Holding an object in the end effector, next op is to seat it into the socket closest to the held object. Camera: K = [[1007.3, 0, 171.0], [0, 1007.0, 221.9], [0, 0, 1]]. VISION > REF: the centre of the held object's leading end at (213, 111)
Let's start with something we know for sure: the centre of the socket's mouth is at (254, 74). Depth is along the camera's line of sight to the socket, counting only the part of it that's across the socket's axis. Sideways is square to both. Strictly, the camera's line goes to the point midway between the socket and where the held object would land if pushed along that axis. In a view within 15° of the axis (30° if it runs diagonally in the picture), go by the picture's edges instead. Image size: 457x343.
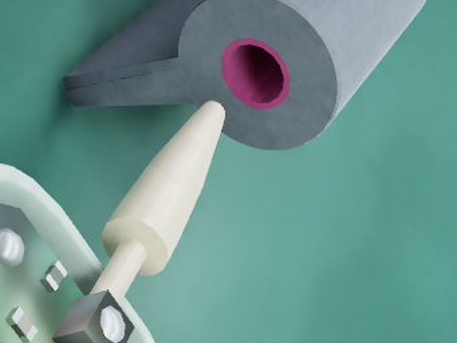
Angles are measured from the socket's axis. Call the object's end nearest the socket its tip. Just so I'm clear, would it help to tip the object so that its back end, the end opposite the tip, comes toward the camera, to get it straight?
No

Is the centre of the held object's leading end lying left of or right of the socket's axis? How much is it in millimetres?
0.4 mm left

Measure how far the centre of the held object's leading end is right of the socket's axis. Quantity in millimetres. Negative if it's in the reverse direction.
-0.4

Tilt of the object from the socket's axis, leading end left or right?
Left

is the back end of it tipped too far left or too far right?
right

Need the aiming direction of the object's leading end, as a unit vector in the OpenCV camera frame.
[0.32, -0.59, 0.74]

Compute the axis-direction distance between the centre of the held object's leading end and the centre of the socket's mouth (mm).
9.5

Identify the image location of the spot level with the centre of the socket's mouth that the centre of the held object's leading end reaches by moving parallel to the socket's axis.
(251, 72)

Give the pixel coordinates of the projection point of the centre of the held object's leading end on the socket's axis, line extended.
(217, 113)
